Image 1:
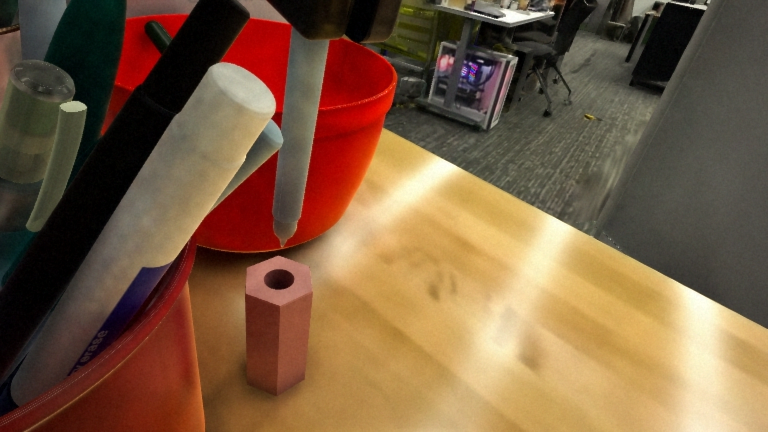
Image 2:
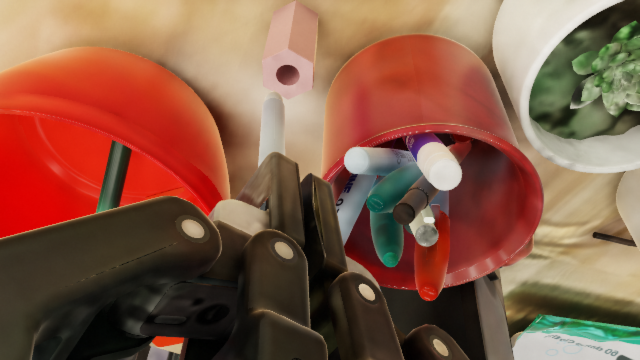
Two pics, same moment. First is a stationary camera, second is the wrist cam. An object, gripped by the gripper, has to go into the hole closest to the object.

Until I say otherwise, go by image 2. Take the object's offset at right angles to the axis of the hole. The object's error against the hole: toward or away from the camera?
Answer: Away

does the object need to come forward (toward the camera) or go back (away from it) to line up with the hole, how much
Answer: forward, 2.4 mm

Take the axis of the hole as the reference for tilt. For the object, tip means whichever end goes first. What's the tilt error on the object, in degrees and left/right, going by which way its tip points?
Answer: 4.0° left

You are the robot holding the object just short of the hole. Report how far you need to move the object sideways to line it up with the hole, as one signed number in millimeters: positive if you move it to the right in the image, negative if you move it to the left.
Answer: +4.2 mm

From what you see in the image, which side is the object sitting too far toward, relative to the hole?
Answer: The left

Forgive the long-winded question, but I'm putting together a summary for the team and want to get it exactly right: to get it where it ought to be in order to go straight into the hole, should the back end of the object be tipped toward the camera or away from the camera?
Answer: Away

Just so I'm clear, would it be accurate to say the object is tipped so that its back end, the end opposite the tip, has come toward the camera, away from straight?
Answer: Yes

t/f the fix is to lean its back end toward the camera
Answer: false
